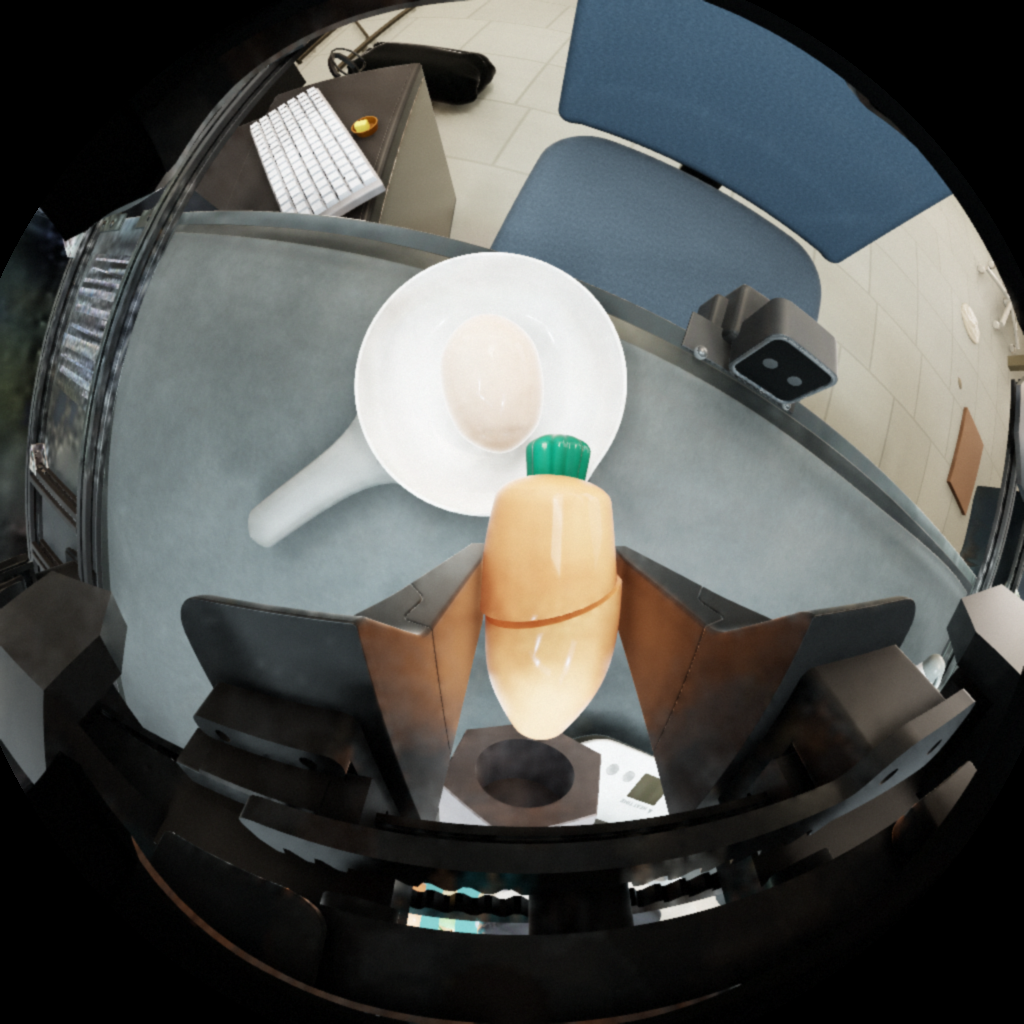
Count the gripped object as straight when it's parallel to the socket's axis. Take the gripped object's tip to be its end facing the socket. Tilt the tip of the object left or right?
Left
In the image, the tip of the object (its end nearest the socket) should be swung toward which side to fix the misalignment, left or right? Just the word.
left
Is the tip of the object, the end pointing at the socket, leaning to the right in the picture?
Yes
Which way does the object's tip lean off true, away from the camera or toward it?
Toward
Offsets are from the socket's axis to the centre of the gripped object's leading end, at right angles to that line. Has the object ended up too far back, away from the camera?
No
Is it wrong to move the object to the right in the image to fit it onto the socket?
Yes
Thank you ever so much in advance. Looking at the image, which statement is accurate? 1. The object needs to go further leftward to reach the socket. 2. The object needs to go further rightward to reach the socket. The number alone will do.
1
